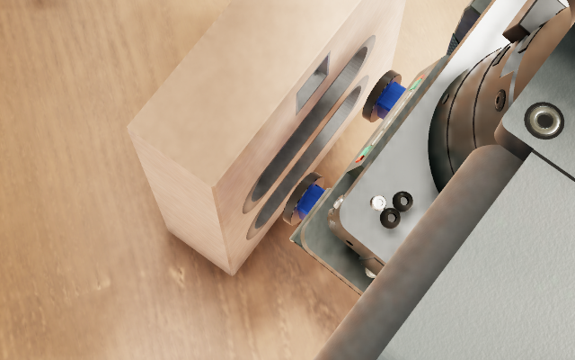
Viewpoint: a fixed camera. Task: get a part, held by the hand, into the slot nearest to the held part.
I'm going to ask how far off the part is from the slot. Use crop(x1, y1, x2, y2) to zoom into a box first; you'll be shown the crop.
crop(180, 0, 480, 300)
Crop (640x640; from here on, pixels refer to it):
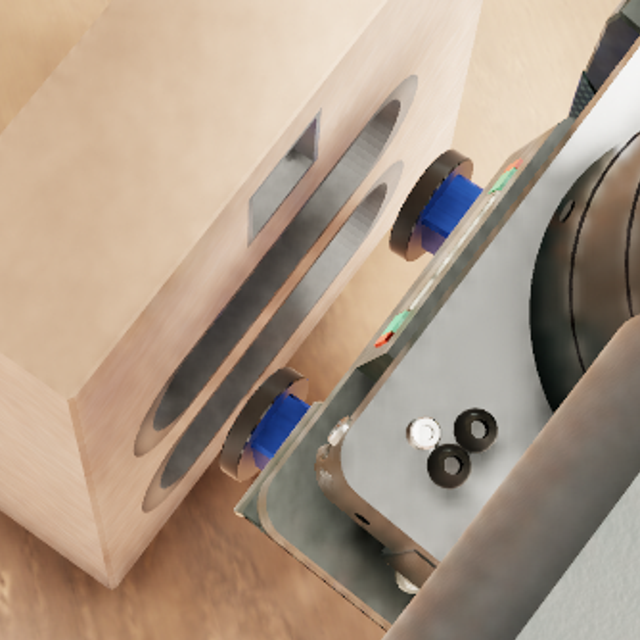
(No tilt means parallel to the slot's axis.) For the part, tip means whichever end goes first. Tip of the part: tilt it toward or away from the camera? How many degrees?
Toward, 5°
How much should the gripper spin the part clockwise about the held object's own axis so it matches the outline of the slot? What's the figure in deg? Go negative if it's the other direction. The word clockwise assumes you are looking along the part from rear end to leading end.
1
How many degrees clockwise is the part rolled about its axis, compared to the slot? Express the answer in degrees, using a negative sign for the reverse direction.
-1
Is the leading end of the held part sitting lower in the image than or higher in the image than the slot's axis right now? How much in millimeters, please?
0 mm
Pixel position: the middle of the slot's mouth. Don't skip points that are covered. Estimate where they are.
(279, 263)
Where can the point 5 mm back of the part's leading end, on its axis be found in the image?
(362, 321)
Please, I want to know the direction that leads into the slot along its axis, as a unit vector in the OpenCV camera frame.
[-0.81, -0.56, 0.19]
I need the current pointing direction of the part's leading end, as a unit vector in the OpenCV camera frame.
[-0.80, -0.53, 0.28]
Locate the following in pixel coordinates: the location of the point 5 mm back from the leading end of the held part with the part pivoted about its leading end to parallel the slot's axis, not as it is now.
(362, 322)
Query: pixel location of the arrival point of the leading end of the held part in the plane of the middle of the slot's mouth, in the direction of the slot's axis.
(278, 265)
